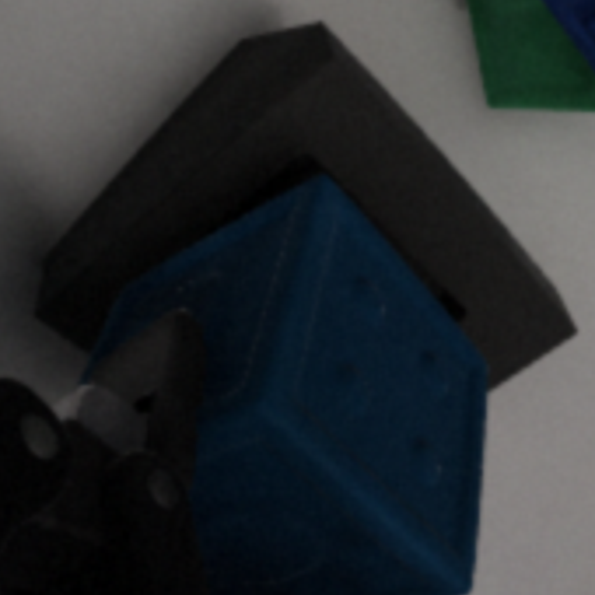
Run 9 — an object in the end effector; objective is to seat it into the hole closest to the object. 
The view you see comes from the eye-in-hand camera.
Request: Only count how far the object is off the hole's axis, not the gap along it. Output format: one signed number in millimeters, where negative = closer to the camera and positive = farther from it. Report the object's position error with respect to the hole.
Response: -7
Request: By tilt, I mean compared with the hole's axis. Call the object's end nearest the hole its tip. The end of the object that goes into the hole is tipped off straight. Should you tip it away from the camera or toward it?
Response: away
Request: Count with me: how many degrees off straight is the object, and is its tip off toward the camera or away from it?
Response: 5 degrees, toward the camera.
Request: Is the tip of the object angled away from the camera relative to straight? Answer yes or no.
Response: no
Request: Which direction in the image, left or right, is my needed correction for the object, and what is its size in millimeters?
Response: Left, 2 mm
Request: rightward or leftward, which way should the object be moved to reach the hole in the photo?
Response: leftward
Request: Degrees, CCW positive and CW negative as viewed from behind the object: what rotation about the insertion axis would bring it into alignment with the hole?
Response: 2°
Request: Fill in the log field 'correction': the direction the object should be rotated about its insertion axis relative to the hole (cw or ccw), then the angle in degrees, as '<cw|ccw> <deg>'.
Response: ccw 2
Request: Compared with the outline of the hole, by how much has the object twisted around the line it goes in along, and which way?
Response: Clockwise, 2°.
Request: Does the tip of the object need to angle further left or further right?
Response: Further left
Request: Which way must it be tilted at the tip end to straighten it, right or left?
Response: left
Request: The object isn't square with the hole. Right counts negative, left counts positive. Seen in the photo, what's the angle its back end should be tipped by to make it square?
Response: -16°
